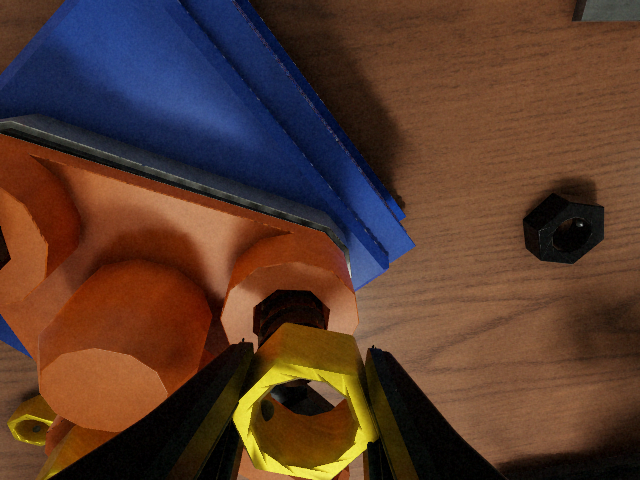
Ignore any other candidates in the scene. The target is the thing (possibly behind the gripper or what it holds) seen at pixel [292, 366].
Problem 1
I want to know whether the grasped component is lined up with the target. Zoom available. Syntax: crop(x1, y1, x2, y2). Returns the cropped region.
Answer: crop(210, 280, 400, 470)
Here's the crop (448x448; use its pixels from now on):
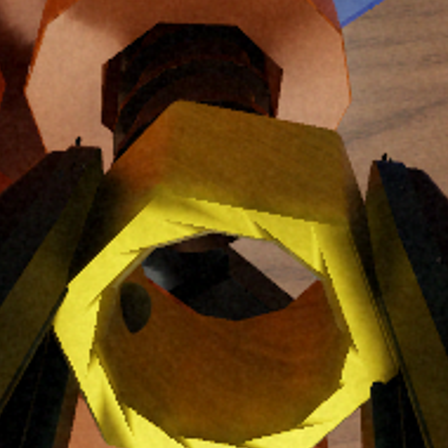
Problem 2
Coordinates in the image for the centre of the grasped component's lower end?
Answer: [230, 231]
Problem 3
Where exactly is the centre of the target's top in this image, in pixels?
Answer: [195, 204]
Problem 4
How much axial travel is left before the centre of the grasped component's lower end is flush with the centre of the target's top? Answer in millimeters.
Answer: 4.7 mm
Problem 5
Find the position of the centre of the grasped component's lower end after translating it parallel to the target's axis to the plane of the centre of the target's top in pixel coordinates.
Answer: [228, 198]
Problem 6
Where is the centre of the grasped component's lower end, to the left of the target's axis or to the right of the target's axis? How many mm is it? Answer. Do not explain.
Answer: 3.8 mm right
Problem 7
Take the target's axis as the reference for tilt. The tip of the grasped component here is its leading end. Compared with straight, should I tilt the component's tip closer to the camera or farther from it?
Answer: Closer to the camera.
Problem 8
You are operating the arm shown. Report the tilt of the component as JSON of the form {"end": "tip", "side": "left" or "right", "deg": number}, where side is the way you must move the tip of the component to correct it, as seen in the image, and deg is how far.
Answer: {"end": "tip", "side": "left", "deg": 5.9}
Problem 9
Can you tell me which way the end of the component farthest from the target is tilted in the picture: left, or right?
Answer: Left
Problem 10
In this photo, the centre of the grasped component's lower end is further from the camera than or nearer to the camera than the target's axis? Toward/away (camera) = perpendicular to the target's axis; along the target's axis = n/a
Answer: nearer
